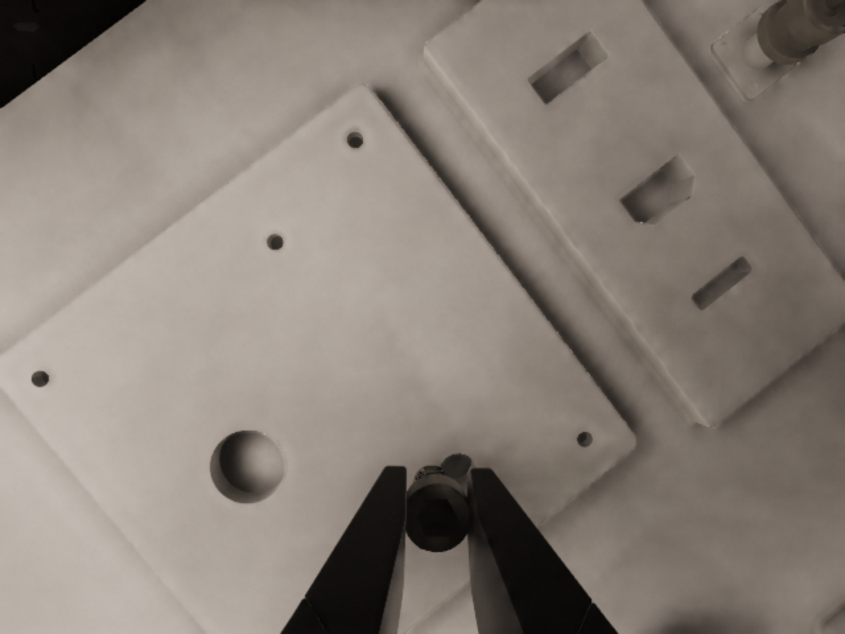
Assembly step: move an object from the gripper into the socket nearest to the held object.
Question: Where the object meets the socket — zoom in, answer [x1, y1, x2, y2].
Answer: [360, 440, 510, 590]
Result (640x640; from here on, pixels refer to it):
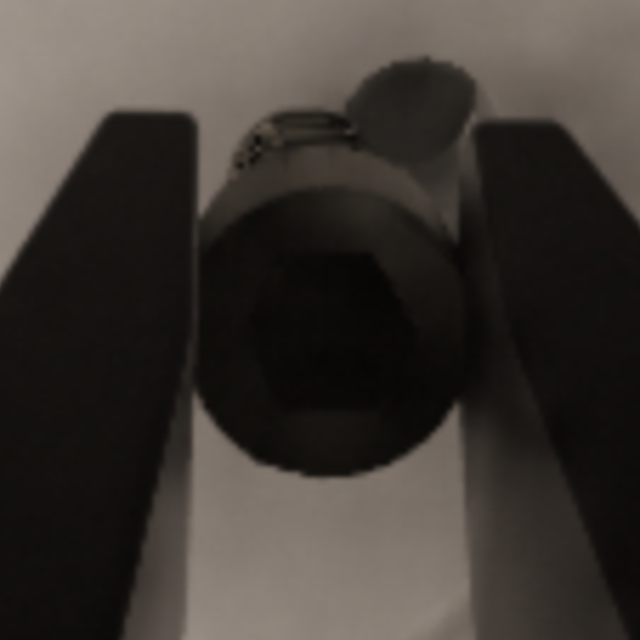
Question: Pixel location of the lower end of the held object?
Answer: (301, 179)
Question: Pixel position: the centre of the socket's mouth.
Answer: (420, 138)
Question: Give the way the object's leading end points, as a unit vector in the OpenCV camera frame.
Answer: [-0.03, 0.05, 1.00]
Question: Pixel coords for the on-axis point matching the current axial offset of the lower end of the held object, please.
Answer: (427, 154)
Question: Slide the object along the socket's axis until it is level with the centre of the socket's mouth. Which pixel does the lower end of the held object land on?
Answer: (297, 162)
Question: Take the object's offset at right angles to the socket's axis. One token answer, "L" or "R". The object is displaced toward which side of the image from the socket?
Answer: L
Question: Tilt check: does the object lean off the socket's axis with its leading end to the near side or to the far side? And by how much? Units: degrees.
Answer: far side, 5°
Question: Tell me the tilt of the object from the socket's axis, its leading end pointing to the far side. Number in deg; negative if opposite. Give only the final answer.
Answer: 5
